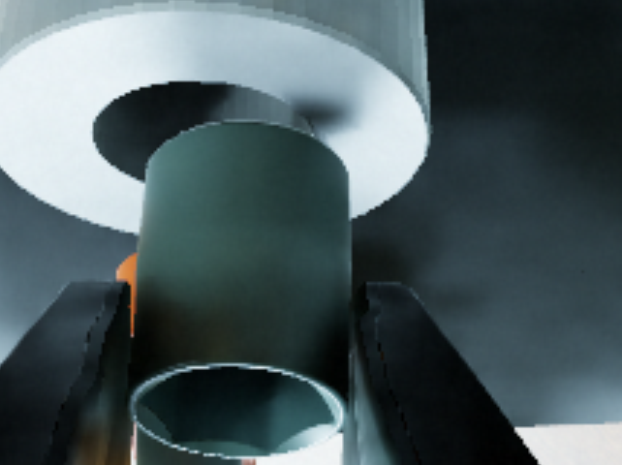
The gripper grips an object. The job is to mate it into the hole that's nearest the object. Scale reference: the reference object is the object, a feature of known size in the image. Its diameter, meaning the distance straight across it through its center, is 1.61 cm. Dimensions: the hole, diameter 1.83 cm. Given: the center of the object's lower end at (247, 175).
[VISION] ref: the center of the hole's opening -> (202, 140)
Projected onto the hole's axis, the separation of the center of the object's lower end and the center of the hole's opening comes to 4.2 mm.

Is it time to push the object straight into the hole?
No. Tilt the object's rear end 4° away from the viewer, pivoting on its leading end. Move the object 3.8 mm to the left and 2.4 mm away from the viewer. Then slide it straight in.
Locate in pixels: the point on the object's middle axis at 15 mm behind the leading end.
(239, 357)
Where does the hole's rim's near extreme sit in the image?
(204, 80)
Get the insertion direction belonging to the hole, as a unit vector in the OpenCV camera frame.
[0.03, -0.75, 0.66]
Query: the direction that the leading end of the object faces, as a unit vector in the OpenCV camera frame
[0.04, -0.71, 0.71]
